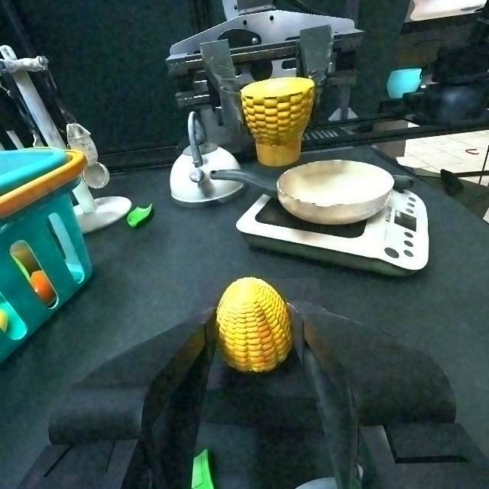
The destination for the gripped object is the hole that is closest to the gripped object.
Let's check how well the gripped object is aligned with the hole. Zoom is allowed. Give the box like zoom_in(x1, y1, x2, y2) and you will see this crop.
zoom_in(170, 210, 380, 420)
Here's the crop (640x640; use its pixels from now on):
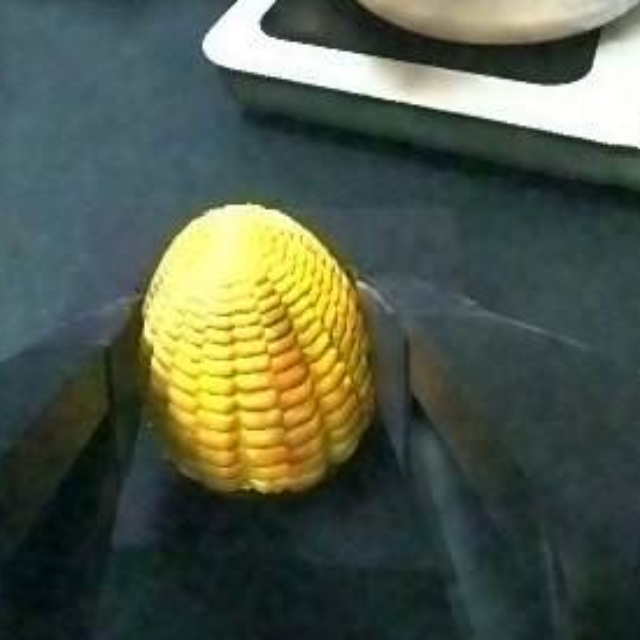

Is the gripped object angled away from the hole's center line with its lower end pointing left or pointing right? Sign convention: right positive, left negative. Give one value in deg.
0

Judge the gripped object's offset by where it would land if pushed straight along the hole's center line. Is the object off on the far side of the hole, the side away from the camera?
No

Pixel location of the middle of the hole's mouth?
[259, 390]

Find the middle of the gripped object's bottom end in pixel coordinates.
[258, 382]

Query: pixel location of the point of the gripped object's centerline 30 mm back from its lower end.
[239, 266]

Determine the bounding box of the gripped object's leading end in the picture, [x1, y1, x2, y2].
[145, 290, 374, 496]

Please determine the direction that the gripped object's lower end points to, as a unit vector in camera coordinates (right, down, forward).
[0.12, 0.79, 0.61]

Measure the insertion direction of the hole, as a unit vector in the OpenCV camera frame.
[0.12, 0.80, 0.59]

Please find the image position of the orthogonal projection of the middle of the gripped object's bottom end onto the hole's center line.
[251, 339]

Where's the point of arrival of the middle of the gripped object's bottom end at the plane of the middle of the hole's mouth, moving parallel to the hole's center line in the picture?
[267, 433]

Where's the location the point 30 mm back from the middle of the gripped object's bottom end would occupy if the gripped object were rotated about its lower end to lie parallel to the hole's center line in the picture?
[240, 262]
